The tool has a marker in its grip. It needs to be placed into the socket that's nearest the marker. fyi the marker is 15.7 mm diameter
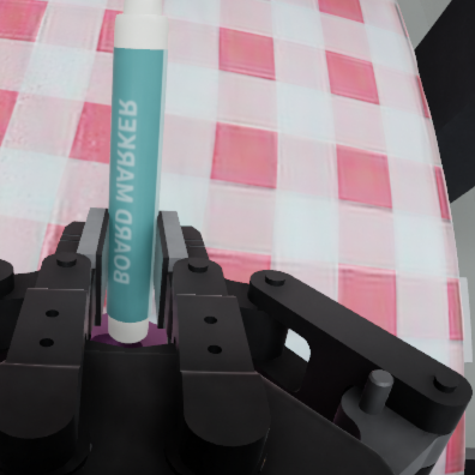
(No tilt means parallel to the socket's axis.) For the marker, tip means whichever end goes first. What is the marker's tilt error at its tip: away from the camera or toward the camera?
The tip is off by 14° away from the camera.

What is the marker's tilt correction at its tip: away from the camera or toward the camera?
The tip needs 14° toward the camera.

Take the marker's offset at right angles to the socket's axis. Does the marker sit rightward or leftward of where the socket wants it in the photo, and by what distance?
Rightward, 3.4 mm

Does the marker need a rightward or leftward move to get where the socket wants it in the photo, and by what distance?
Leftward, 3.4 mm

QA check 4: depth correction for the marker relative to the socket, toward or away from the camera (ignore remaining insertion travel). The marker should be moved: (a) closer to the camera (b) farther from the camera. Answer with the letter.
a

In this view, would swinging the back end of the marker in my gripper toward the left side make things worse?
Yes
